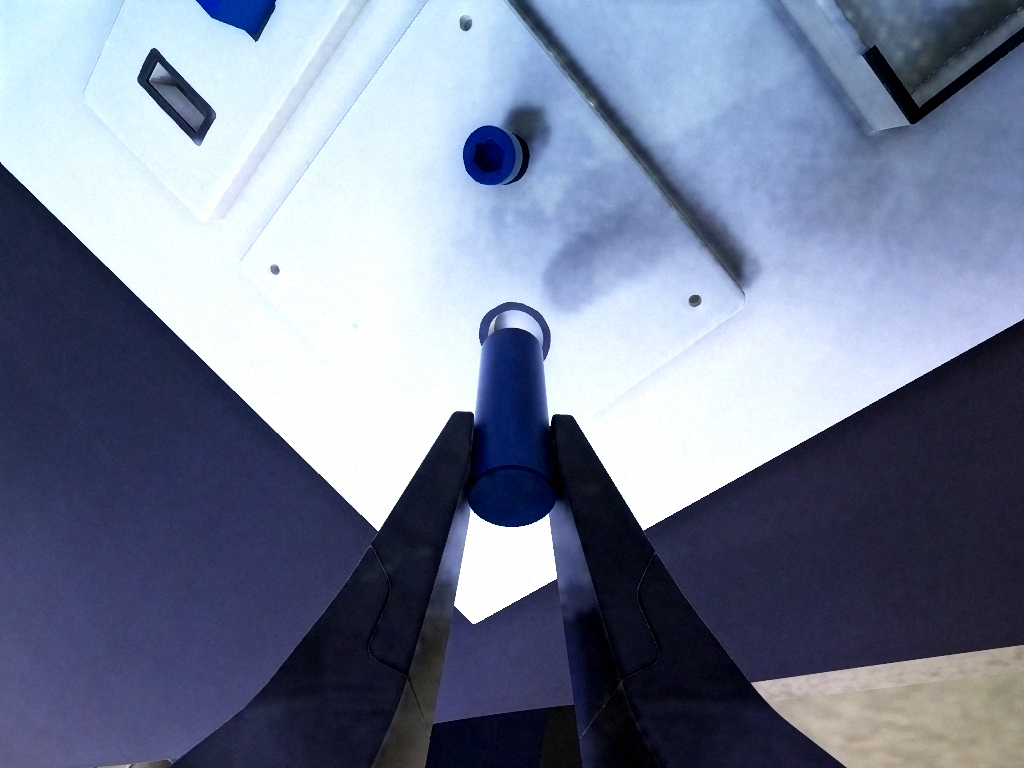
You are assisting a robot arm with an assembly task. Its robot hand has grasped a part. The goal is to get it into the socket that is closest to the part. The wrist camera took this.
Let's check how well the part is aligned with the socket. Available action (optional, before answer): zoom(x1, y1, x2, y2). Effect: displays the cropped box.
zoom(340, 240, 670, 570)
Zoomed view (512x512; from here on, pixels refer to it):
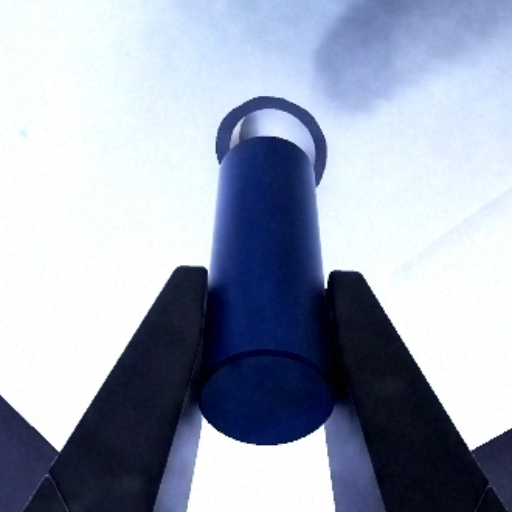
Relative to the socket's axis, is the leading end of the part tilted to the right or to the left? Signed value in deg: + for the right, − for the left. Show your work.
Leading end at (266, 176)
30 mm back along its center line: (264, 293)
If it were straight, that would be at (215, 249)
The difference has a component of 46.4 px to the right
At about 7.28 px/mm, that's 46.4 / 7.28 = 6.4 mm
Its rear end leans asin(6.4 / 30) = 12° that way, so its leading end points to the left
Answer: -12
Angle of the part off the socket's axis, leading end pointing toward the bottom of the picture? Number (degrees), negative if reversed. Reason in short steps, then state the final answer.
Leading end at (266, 176)
30 mm back along its center line: (264, 293)
If it were straight, that would be at (215, 249)
The difference has a component of 43.3 px toward the bottom of the picture
At about 6.73 px/mm, that's 43.3 / 6.73 = 6.4 mm
Its rear end leans asin(6.4 / 30) = 12° that way, so its leading end points toward the top of the picture
Answer: -12
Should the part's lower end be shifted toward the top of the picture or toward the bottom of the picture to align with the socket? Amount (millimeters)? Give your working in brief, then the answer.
Leading end at (266, 176), socket at (271, 152)
Gap along the axis ≈ 20.9 mm
Pushed straight in, it lands at (291, 141)
Its miss has a component of 12.4 px toward the top of the picture
Scale that way ≈ 5.02 px/mm
Offset = 12.4 / 5.02 = 2.5 mm
Answer: down, 2.5 mm
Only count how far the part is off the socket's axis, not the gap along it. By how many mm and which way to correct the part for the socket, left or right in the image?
3.8 mm left
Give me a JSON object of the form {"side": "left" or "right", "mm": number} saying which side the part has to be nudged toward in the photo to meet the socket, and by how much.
{"side": "left", "mm": 3.8}
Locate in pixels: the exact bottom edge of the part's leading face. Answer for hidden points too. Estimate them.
(266, 216)
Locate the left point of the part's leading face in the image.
(218, 178)
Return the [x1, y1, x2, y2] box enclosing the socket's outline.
[228, 108, 315, 194]
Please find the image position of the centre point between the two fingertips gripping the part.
(255, 291)
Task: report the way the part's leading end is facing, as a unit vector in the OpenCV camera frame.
[0.01, -0.57, 0.82]
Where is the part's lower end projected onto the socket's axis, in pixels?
(244, 188)
